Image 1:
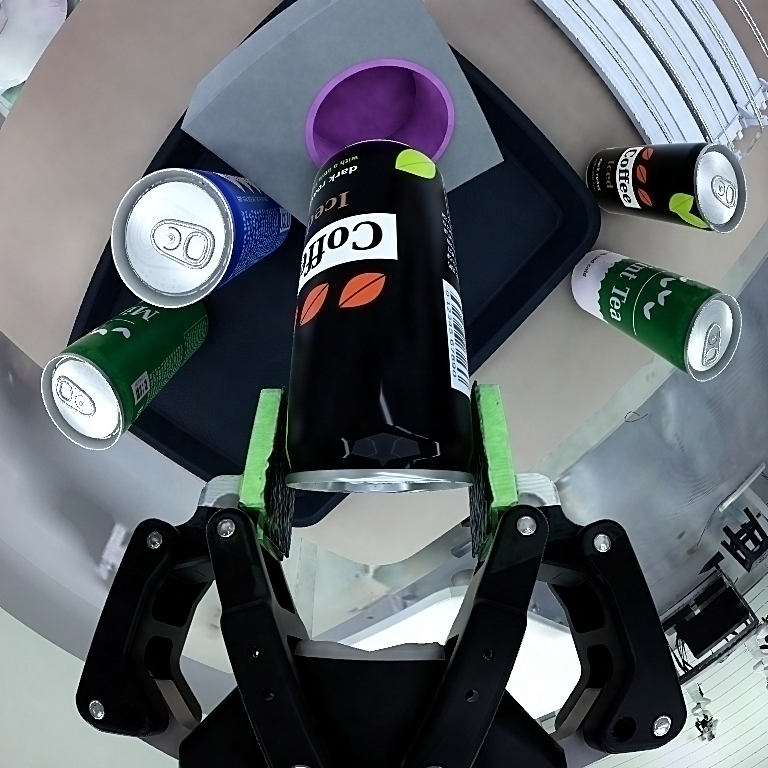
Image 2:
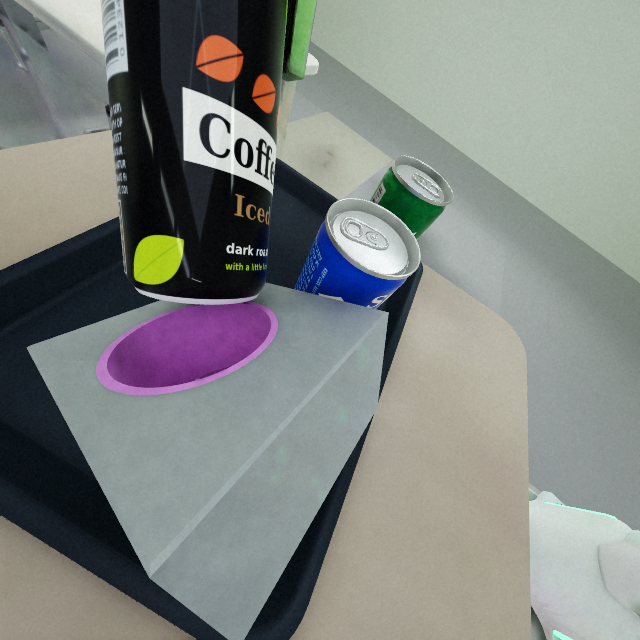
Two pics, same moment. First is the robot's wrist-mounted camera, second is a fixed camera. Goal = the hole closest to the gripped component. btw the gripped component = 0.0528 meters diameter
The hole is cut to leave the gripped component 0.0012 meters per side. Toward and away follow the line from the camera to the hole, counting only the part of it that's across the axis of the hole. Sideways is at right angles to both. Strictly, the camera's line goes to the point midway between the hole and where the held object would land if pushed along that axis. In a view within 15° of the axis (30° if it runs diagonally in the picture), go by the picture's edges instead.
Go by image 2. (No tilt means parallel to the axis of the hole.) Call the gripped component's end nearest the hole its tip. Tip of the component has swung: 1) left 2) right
1
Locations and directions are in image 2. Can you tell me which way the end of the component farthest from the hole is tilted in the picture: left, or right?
Right
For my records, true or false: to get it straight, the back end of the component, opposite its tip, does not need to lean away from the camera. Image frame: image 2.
True
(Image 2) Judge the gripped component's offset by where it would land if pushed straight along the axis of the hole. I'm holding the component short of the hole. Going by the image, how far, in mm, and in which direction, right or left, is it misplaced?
6.7 mm, right
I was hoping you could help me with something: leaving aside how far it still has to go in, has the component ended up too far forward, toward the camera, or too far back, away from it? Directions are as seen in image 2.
back
